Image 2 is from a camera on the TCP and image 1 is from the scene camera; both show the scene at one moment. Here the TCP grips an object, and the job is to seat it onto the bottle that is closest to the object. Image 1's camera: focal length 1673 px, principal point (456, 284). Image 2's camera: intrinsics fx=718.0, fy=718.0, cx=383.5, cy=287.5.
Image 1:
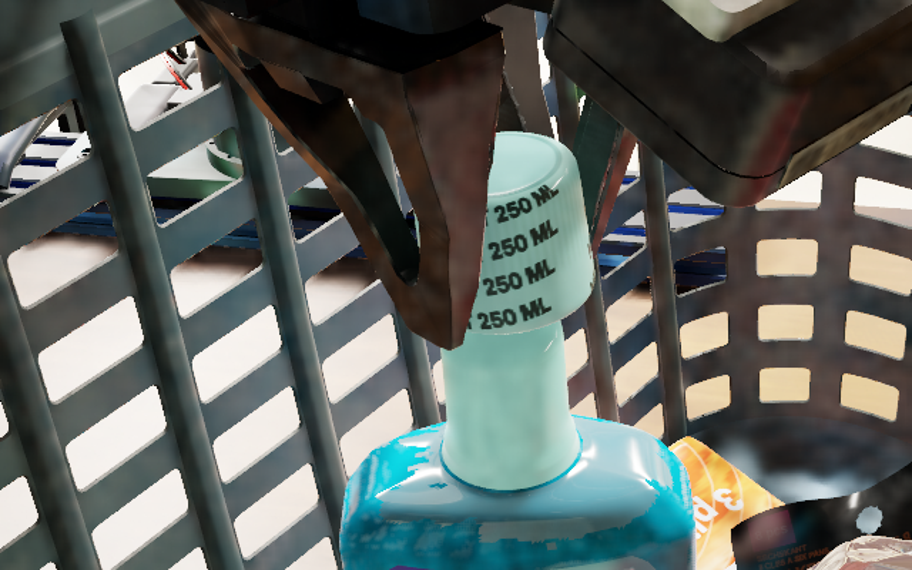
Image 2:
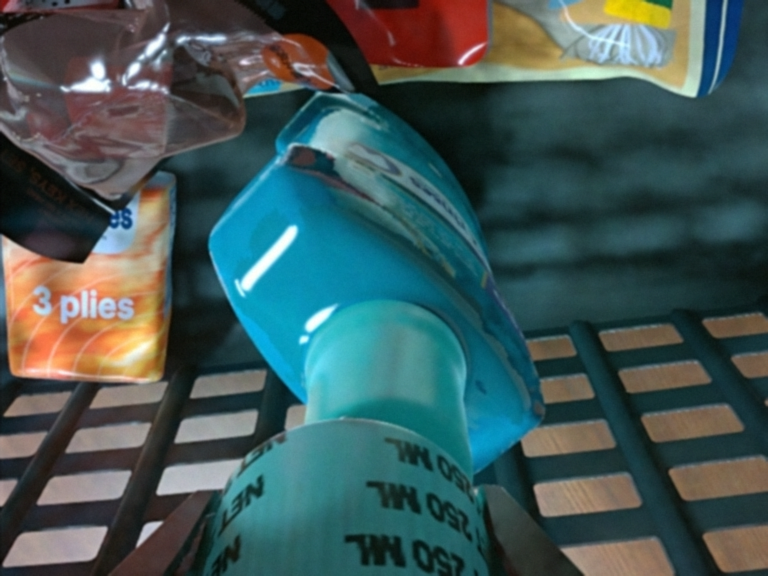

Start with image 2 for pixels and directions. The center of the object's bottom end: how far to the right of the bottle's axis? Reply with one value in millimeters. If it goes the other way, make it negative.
-4.6
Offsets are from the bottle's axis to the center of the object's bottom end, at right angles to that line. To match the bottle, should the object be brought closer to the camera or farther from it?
Closer
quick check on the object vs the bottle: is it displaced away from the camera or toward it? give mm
away from the camera, 1.5 mm
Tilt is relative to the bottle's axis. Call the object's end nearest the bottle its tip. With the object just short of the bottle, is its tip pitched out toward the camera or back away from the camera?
Out toward the camera
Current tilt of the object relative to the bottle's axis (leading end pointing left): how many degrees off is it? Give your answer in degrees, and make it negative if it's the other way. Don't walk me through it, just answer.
1
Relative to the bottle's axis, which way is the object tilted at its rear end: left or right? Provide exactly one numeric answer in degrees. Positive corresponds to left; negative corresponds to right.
-1
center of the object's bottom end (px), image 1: (511, 292)
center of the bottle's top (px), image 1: (500, 328)
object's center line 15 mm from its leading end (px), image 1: (501, 226)
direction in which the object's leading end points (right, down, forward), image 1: [0.14, 0.85, 0.51]
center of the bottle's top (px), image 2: (385, 480)
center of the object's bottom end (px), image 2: (349, 516)
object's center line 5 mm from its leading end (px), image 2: (348, 545)
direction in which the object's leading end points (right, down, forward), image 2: [-0.02, -0.45, 0.89]
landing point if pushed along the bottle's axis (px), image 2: (351, 488)
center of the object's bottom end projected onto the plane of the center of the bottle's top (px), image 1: (512, 316)
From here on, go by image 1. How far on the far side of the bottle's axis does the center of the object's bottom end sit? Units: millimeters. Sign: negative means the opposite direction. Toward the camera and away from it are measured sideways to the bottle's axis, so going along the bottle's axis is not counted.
4.1
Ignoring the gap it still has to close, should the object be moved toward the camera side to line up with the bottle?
Yes
